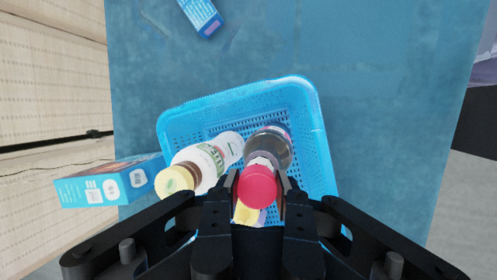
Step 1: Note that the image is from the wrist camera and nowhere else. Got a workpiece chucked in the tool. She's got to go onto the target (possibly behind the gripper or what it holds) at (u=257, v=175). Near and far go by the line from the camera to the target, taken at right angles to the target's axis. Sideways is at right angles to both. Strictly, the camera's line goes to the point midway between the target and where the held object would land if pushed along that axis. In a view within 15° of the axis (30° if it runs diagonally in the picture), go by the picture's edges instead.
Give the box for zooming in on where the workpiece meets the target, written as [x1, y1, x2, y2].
[210, 120, 310, 220]
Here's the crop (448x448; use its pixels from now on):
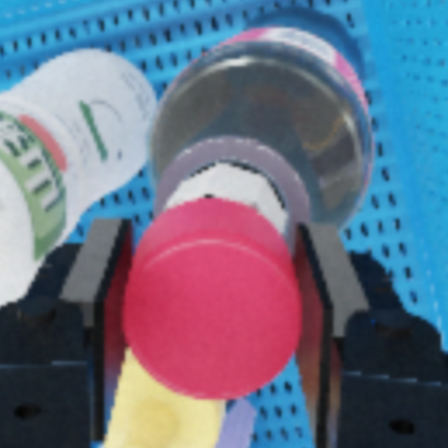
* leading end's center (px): (212, 274)
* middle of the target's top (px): (215, 248)
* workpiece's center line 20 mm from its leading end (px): (212, 320)
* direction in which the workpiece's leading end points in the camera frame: [0.04, -0.17, 0.99]
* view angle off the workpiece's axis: 22°
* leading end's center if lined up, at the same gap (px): (211, 256)
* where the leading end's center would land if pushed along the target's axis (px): (215, 266)

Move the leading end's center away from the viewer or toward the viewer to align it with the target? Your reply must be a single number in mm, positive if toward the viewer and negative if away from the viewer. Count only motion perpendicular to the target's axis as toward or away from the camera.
3.2

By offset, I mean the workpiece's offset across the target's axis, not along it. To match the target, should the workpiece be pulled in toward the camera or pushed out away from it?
Pulled in

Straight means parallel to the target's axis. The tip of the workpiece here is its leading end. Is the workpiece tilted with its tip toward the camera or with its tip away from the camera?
It's tilted 4° with its tip away from the camera.

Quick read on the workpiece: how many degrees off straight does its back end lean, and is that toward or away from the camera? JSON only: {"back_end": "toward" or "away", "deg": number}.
{"back_end": "toward", "deg": 4}

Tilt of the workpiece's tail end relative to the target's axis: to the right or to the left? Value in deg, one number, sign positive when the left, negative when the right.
-8

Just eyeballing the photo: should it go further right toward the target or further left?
It should go further left.

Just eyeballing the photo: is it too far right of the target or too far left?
It's too far right.
